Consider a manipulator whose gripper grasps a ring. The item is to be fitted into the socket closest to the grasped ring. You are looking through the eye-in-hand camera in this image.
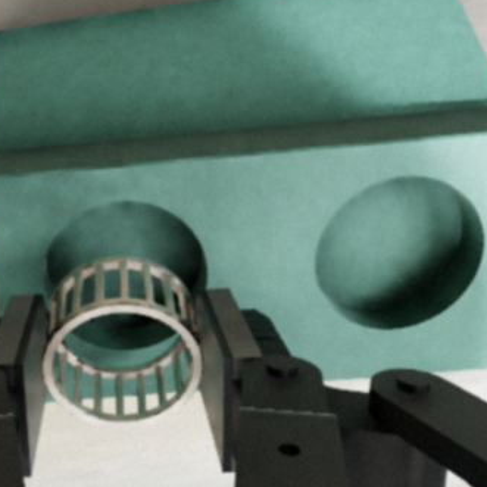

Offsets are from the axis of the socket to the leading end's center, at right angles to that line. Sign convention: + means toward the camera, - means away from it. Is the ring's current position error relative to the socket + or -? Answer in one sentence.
The error is -.

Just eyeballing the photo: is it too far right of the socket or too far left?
It's too far left.

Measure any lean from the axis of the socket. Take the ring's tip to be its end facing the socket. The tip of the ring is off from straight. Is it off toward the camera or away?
toward

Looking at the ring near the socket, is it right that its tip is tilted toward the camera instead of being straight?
Yes

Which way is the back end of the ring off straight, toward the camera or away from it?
Away from the camera, by 8.3°.
